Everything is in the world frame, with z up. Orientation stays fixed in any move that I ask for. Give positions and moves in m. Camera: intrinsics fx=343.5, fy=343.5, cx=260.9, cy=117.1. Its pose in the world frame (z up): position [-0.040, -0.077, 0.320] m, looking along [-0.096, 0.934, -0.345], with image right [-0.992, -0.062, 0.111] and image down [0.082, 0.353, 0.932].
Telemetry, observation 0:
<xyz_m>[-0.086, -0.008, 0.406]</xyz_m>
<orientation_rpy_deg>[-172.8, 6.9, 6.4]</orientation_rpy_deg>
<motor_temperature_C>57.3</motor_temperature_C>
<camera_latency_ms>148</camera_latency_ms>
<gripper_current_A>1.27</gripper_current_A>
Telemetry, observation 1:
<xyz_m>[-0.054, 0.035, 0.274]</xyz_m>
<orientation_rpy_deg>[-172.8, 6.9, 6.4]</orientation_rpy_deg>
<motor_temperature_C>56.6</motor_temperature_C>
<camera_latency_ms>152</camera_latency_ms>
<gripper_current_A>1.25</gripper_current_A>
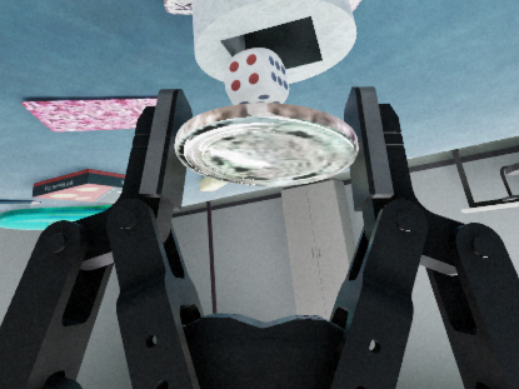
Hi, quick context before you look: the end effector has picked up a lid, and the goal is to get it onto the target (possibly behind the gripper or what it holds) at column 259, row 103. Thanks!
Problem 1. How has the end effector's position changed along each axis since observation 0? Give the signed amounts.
[0.032, 0.043, -0.132]

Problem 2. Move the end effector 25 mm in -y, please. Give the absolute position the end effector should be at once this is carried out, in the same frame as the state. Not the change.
[-0.054, 0.010, 0.274]

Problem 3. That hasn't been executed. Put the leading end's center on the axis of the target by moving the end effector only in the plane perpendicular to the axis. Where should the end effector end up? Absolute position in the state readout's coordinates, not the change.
[-0.053, 0.032, 0.274]
